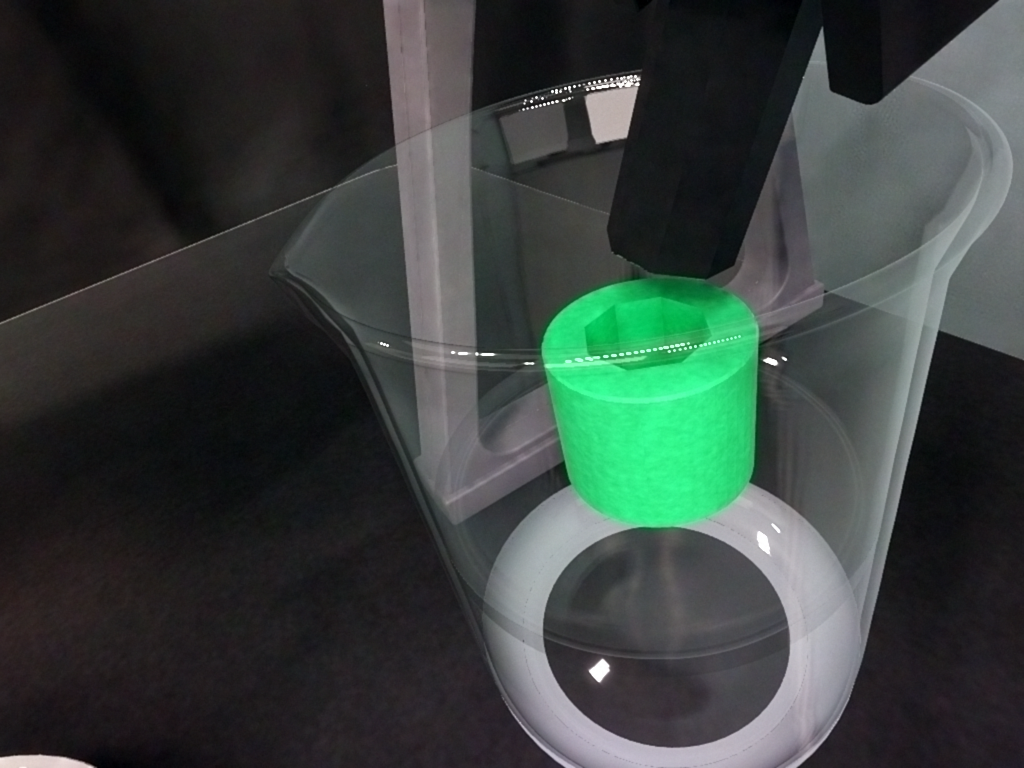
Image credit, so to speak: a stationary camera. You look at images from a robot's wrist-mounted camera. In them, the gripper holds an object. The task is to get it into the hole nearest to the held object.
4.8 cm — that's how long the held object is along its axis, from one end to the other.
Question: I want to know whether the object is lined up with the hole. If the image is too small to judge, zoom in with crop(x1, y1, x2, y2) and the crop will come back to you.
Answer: crop(444, 0, 1024, 580)
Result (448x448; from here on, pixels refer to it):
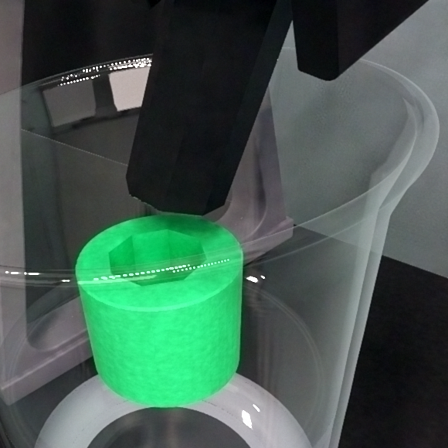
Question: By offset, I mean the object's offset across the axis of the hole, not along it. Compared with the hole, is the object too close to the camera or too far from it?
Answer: Too far
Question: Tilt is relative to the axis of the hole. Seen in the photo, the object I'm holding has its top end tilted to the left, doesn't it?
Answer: No
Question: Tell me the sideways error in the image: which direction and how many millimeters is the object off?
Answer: Right, 4.8 mm
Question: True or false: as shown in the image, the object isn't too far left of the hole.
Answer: True
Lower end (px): [173, 192]
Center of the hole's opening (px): [155, 255]
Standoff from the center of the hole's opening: 12.8 mm
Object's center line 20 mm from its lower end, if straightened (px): [167, 96]
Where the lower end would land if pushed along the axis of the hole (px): [176, 242]
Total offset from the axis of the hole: 6.7 mm
